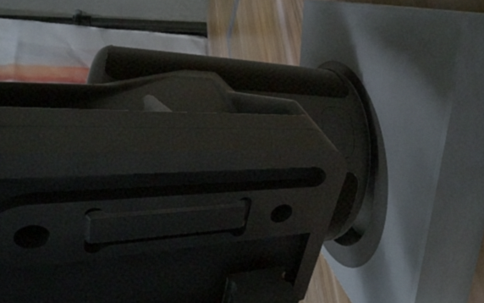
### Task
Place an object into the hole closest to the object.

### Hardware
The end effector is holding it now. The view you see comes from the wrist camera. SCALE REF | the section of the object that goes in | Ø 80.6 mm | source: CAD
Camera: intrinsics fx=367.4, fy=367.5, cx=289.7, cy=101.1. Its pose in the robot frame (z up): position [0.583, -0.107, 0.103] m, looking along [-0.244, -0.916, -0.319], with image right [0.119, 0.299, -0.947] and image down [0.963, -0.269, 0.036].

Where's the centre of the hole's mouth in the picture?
(331, 160)
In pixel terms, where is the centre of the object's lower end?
(326, 152)
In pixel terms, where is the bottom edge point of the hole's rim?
(340, 244)
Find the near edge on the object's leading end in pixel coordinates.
(373, 147)
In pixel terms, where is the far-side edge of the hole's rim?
(303, 162)
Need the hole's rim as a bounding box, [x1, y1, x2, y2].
[302, 79, 374, 245]
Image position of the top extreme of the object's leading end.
(324, 74)
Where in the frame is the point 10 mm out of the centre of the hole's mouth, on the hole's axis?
(313, 162)
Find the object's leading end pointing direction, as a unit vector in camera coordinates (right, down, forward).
[0.93, 0.07, 0.37]
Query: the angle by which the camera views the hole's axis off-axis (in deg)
66°
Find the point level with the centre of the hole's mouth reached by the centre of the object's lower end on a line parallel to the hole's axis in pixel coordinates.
(335, 151)
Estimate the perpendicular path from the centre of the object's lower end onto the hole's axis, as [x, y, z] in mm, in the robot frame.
[3.8, -6.4, 0.0]
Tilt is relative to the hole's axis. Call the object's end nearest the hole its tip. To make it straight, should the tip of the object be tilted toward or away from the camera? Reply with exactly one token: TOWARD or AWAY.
TOWARD
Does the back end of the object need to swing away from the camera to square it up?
Yes
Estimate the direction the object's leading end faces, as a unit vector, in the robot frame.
[0.08, -0.08, -0.99]
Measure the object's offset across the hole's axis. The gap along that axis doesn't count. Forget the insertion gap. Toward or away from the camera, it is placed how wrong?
Too much toward the camera
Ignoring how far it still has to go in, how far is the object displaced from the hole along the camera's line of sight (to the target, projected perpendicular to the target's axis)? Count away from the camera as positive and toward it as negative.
-6 mm
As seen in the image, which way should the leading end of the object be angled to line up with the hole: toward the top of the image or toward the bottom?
top
